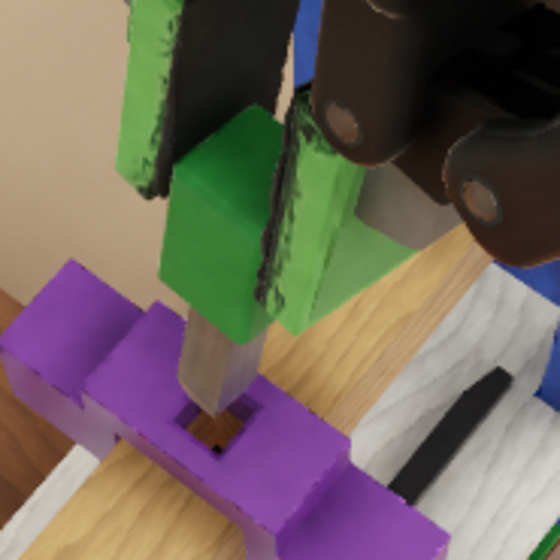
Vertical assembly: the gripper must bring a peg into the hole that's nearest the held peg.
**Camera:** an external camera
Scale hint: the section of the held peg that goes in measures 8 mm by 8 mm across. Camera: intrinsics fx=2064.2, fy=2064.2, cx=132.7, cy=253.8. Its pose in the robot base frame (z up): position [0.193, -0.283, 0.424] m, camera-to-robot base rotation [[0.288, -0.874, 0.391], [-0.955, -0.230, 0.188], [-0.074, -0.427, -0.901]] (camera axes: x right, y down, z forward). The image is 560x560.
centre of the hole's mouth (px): (213, 413)
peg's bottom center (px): (212, 396)
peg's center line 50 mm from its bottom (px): (258, 176)
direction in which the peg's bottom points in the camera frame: [-0.08, 0.59, 0.81]
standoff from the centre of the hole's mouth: 8.3 mm
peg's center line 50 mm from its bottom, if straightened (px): (195, 241)
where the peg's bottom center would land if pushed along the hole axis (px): (214, 418)

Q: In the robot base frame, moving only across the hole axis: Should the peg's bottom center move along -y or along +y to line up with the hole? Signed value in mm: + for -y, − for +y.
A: -0.3

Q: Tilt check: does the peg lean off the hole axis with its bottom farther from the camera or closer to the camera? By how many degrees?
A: closer, 10°

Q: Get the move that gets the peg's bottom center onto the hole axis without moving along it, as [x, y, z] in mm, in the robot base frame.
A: [0.6, 0.3, 0.0]

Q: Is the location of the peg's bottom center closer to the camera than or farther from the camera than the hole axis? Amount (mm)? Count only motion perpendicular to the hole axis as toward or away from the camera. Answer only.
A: closer, 0.7 mm

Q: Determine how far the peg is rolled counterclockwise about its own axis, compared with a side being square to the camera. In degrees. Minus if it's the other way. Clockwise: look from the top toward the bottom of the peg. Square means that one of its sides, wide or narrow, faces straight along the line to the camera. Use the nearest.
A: -33

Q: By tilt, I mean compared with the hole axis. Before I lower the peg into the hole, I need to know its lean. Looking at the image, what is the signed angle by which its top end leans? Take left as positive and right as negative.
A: -10°

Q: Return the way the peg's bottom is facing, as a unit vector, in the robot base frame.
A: [-0.22, 0.09, -0.97]

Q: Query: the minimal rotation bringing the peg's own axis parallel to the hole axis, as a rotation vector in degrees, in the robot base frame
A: [-5, -13, 0]

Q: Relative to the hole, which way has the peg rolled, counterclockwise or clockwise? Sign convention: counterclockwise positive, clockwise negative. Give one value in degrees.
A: -4

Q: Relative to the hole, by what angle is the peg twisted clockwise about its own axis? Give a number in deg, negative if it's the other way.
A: 4
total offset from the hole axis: 0.7 mm
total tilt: 14°
